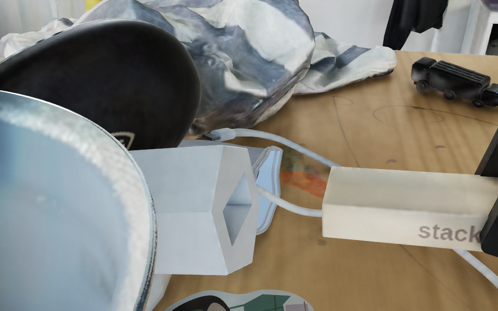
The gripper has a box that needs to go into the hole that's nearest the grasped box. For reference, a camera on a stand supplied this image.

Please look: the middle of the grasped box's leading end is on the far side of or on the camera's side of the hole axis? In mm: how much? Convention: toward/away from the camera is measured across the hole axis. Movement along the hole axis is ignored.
1.1 mm to the far side
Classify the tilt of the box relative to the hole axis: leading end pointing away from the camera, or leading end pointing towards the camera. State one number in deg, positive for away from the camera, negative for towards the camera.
-4.9
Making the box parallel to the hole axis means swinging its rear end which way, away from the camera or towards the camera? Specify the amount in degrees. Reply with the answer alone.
4.9° towards
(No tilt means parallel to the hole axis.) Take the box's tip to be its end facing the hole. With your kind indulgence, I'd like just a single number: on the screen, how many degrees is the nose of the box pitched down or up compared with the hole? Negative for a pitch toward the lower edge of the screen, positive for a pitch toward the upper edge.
+5.8°
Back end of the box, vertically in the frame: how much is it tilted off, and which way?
5.8°, down
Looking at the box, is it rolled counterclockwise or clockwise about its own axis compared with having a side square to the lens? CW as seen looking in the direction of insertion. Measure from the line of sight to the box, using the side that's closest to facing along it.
Counterclockwise
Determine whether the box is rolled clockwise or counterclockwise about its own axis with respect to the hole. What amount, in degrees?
0.4° clockwise
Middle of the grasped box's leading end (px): (326, 200)
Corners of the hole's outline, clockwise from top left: (244, 170), (252, 203), (232, 247), (222, 211)
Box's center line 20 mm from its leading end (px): (389, 204)
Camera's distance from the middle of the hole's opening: 18.8 cm
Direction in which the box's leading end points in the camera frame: [-0.97, -0.05, 0.25]
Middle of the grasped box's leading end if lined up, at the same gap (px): (326, 205)
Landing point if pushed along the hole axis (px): (239, 202)
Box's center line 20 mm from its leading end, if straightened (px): (389, 198)
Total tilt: 7.6°
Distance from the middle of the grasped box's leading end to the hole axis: 2.0 mm
